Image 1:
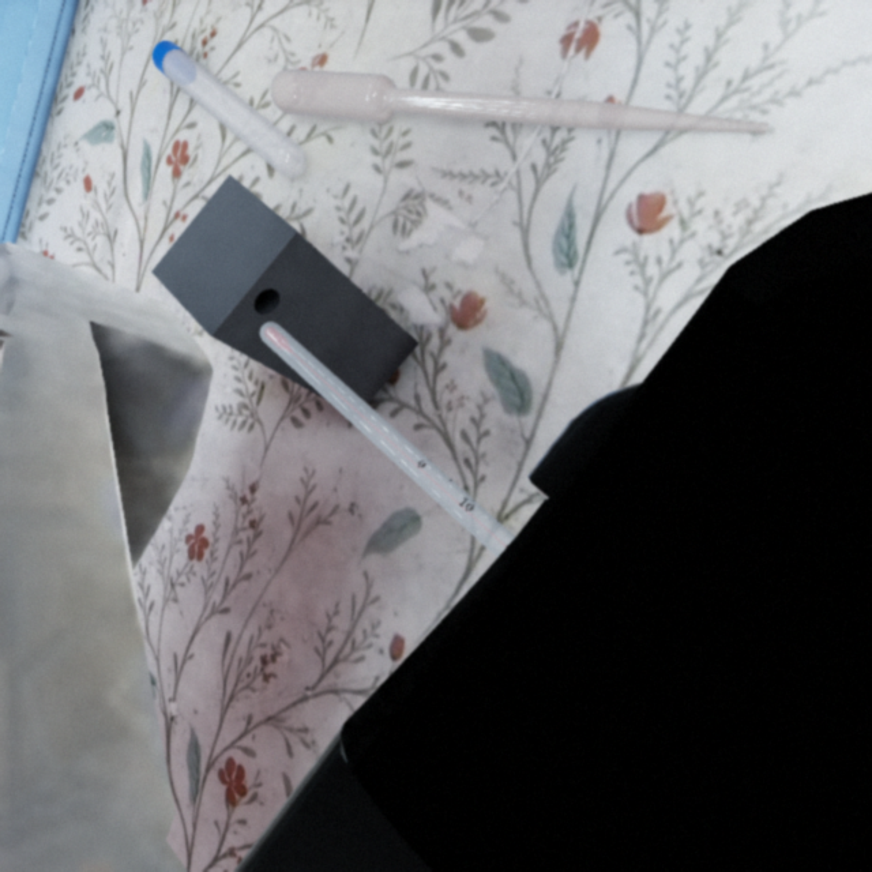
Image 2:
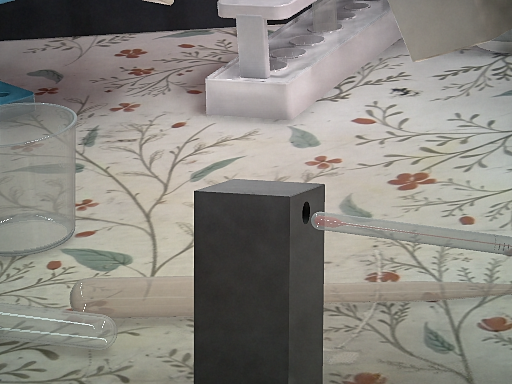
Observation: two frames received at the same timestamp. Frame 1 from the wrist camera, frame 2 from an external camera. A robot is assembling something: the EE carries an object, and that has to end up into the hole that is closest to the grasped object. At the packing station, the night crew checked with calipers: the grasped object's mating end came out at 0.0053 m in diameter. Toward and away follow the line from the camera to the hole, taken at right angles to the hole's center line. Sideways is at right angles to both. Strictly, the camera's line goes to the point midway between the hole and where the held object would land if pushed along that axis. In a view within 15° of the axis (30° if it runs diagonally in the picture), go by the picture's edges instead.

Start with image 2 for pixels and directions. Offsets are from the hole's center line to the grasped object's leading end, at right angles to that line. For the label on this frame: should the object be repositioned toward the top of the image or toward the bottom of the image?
Top
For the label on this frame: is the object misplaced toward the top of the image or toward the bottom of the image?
Bottom
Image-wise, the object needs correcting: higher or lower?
Higher
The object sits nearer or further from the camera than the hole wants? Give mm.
Nearer, 4.7 mm.
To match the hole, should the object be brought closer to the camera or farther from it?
Farther
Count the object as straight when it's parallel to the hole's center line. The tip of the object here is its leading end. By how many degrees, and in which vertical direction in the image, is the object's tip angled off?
3.8° up
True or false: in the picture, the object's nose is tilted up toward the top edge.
True
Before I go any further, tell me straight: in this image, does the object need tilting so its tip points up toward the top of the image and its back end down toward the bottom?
No
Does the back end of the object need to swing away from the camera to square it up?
No
